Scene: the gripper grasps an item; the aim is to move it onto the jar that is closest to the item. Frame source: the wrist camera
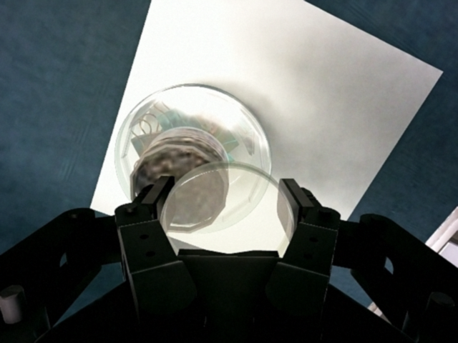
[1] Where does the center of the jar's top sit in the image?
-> [178, 191]

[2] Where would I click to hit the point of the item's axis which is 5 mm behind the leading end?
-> [227, 226]

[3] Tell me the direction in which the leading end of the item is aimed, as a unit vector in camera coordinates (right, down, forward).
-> [-0.01, -0.35, 0.94]

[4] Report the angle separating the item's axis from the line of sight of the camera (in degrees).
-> 30 deg

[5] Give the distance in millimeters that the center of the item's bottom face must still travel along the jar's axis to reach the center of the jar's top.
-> 22.6 mm

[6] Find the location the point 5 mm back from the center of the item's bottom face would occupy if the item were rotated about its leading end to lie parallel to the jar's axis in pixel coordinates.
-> [227, 226]

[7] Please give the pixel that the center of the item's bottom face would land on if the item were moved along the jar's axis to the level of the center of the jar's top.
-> [226, 199]
